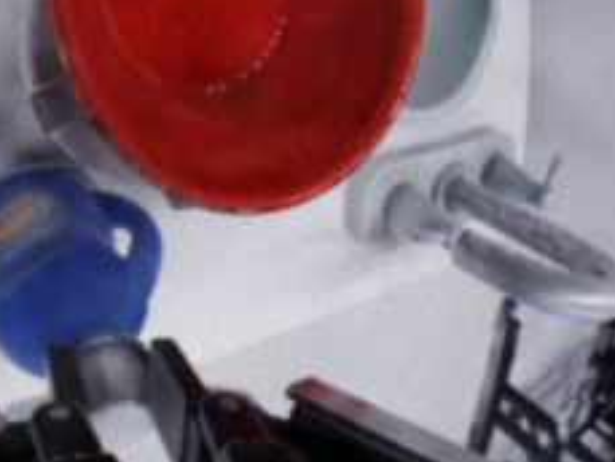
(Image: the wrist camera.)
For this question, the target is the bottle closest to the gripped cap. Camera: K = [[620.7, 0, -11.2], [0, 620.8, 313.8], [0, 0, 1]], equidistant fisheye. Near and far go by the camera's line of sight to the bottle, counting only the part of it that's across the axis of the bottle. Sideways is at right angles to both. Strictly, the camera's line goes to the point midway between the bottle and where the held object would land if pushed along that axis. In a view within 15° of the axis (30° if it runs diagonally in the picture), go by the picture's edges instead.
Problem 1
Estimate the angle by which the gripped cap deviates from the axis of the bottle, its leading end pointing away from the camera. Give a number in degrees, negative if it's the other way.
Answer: -1
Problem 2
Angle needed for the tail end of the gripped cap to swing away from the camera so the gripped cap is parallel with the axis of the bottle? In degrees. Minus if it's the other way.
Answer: -1
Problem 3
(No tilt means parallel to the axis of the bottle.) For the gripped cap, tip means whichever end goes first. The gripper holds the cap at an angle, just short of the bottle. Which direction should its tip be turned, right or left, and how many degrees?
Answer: Left, 16 degrees
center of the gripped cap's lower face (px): [105, 364]
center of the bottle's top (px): [90, 338]
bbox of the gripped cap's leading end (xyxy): [60, 329, 149, 396]
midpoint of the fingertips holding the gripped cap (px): [108, 372]
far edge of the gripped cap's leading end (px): [124, 391]
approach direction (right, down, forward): [-0.21, -0.46, 0.86]
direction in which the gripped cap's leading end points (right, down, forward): [0.01, -0.61, 0.79]
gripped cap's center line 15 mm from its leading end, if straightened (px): [125, 393]
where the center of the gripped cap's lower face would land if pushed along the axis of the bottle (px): [92, 345]
